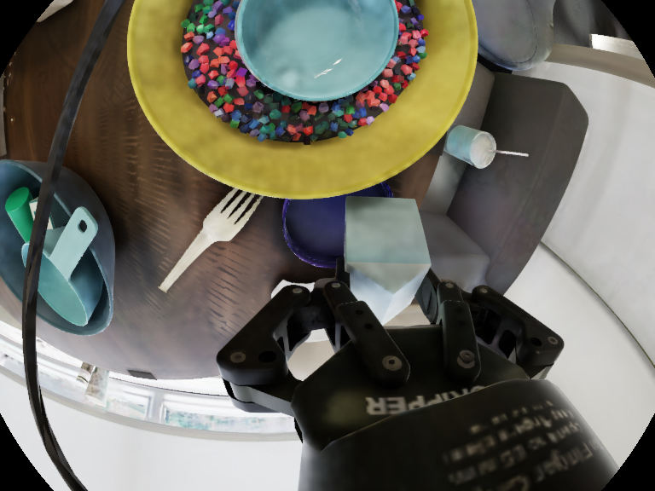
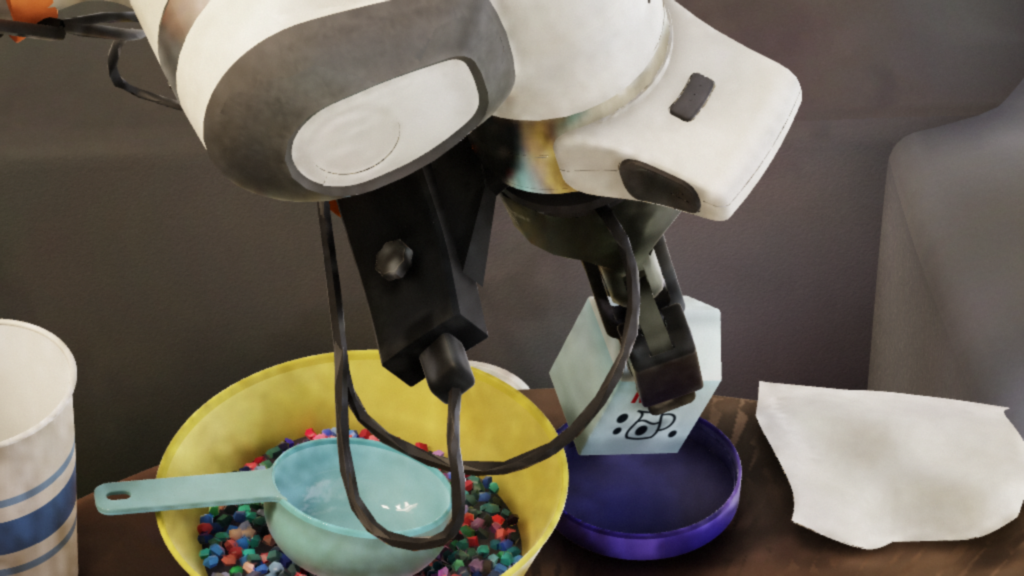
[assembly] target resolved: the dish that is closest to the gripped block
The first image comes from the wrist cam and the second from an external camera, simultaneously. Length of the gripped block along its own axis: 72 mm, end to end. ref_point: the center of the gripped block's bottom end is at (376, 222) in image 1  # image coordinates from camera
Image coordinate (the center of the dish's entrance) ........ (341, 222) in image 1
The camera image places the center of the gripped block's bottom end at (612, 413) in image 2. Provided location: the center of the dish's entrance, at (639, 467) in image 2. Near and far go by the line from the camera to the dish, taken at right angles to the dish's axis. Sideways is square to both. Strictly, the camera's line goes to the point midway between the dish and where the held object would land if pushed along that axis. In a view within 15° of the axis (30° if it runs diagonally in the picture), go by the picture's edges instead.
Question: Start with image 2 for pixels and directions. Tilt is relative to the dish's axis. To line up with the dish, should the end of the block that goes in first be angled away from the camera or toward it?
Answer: toward
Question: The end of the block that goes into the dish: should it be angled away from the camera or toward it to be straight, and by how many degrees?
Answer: Toward the camera, 10°
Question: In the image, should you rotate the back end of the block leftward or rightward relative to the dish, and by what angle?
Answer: Leftward, 20°
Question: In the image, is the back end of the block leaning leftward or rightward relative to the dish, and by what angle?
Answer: Rightward, 20°
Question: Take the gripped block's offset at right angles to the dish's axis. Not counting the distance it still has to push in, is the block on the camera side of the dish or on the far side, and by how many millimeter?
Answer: On the far side, 21 mm.
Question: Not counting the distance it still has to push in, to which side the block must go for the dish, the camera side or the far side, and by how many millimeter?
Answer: To the camera side, 21 mm.
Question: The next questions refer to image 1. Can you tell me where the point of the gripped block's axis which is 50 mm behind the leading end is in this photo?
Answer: (380, 280)
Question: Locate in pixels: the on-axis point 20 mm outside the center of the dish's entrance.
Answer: (348, 235)
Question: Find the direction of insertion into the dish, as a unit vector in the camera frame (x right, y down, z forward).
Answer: [-0.19, -0.56, 0.80]
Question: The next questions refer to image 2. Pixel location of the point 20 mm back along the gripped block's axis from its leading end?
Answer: (627, 386)
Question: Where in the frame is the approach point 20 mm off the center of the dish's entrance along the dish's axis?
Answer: (639, 433)
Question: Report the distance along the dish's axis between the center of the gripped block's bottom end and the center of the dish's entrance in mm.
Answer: 14 mm
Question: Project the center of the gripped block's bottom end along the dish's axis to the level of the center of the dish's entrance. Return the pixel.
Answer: (612, 436)
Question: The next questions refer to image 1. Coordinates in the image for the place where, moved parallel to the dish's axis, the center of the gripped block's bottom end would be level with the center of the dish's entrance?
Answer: (370, 213)
